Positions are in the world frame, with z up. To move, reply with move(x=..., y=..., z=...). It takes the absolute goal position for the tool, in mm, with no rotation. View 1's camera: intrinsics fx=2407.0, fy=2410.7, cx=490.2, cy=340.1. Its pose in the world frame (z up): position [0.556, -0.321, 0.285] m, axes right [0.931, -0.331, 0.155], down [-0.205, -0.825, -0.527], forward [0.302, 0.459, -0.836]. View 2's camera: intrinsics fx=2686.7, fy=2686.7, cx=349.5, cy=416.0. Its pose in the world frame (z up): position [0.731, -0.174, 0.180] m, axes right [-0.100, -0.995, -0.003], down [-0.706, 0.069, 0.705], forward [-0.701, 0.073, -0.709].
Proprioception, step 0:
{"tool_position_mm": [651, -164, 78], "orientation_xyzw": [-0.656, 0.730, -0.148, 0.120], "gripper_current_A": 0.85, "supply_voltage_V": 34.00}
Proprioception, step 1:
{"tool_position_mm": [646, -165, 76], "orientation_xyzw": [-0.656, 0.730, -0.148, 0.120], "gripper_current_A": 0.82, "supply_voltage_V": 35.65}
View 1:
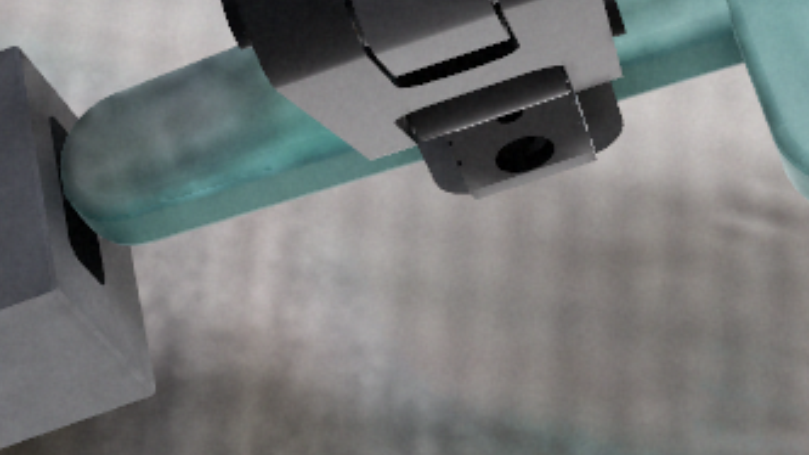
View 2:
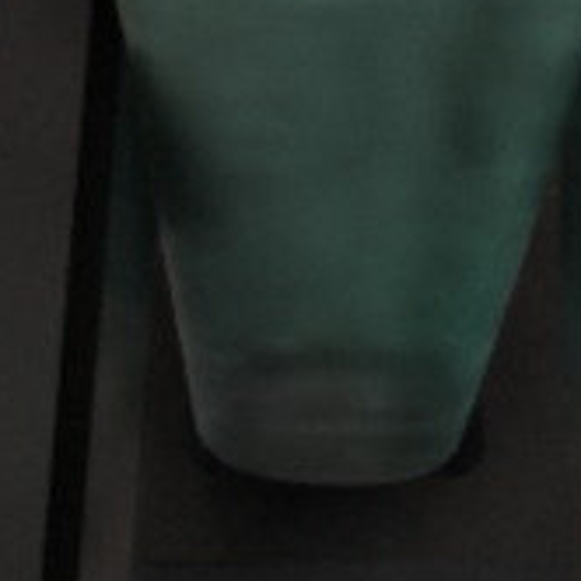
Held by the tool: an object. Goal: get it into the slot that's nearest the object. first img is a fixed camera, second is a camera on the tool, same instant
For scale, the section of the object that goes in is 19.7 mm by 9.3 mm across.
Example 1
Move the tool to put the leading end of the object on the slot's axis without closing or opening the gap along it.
move(x=647, y=-165, z=74)
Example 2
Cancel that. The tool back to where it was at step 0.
move(x=651, y=-164, z=78)
